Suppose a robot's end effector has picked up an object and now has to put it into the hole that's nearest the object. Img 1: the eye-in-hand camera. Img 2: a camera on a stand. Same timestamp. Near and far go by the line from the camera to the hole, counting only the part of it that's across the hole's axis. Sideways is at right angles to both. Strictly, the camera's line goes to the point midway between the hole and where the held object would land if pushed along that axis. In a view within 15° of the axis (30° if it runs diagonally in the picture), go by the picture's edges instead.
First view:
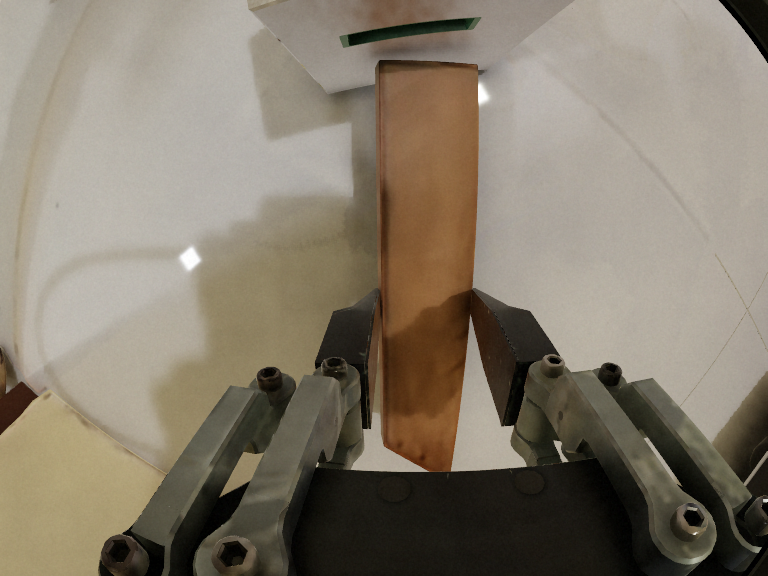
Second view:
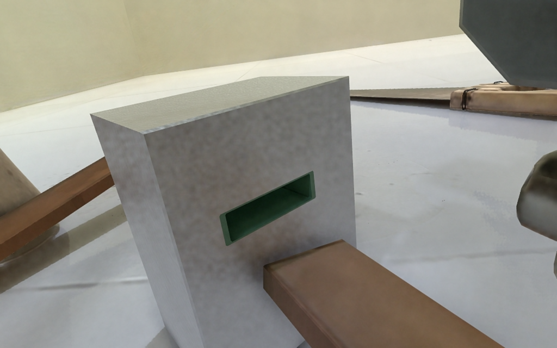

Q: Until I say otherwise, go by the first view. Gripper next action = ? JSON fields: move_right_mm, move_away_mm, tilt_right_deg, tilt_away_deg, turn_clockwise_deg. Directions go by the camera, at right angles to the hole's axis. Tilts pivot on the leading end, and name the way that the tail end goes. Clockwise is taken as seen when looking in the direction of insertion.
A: {"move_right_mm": -2.7, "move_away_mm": -24.3, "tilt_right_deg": 10, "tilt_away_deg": 2, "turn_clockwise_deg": -9}
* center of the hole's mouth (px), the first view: (410, 30)
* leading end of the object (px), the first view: (426, 62)
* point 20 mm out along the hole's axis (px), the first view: (424, 95)
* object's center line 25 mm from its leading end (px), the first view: (427, 132)
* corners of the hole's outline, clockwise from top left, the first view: (346, 35), (475, 18), (467, 29), (349, 46)
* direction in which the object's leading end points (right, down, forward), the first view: [-0.01, -0.94, -0.34]
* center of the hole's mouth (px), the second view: (273, 205)
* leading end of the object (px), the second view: (303, 260)
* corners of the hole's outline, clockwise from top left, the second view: (224, 214), (309, 173), (312, 198), (231, 242)
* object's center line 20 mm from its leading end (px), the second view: (341, 293)
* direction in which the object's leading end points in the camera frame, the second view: [-0.50, -0.27, 0.82]
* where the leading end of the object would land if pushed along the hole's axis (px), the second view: (295, 256)
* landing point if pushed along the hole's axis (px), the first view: (424, 50)
